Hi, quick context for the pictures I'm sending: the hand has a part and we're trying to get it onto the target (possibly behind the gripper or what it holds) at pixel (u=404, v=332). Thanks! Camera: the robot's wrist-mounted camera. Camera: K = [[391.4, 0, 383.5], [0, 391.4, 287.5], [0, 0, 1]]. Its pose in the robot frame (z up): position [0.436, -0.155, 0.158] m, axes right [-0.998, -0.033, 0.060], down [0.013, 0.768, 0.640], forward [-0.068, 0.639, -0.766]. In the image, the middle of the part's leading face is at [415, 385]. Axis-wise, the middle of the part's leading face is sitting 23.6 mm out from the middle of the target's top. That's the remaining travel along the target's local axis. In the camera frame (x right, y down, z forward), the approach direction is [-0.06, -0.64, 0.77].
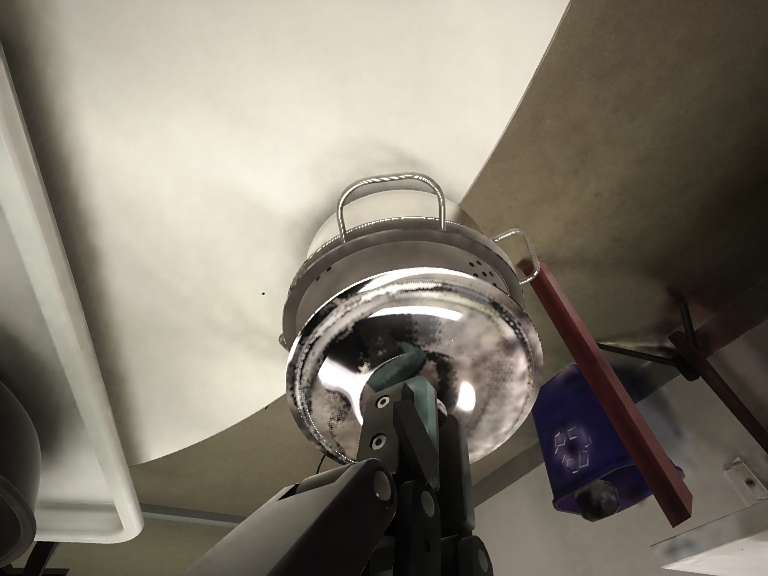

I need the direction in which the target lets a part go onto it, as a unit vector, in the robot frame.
[0.00, 0.00, -1.00]

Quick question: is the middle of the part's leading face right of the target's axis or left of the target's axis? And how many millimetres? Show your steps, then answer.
Leading end at [415, 385], target at [404, 332]
Gap along the axis ≈ 23.6 mm
Pushed straight on, it lands at [408, 339]
Its miss has a component of 3.3 px right
Scale that way ≈ 2.37 px/mm
Offset = 3.3 / 2.37 = 1.4 mm
Final answer: right, 1.4 mm

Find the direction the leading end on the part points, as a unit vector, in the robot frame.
[0.00, 0.26, -0.97]

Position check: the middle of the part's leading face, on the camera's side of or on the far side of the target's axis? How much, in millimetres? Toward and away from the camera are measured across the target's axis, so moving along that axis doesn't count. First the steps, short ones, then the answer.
Leading end at [415, 385], target at [404, 332]
Gap along the axis ≈ 23.6 mm
Pushed straight on, it lands at [408, 339]
Its miss has a component of 7.6 px away from the camera
Scale that way ≈ 1.62 px/mm
Offset = 7.6 / 1.62 = 4.7 mm
Final answer: far side, 4.7 mm

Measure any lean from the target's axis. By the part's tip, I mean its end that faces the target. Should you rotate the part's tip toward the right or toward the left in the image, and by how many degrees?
Toward the right, 2°

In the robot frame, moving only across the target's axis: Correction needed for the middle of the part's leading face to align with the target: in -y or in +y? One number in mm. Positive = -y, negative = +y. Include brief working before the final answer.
Move right ≈ -1.4 mm, along [-0.99, -0.17, 0.00]
Move away from the camera ≈ -4.7 mm, along [-0.17, 0.99, 0.00]
y: -1.4 × -0.17 + -4.7 × 0.99 = -4.4 mm
Final answer: 4.4

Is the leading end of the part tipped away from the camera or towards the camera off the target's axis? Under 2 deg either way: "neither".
away

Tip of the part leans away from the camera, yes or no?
Yes
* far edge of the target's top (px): [414, 401]
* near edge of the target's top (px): [389, 229]
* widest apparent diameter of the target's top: 245 px
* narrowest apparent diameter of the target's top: 171 px
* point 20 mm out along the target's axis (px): [409, 370]
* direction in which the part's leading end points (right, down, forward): [-0.06, -0.42, 0.91]
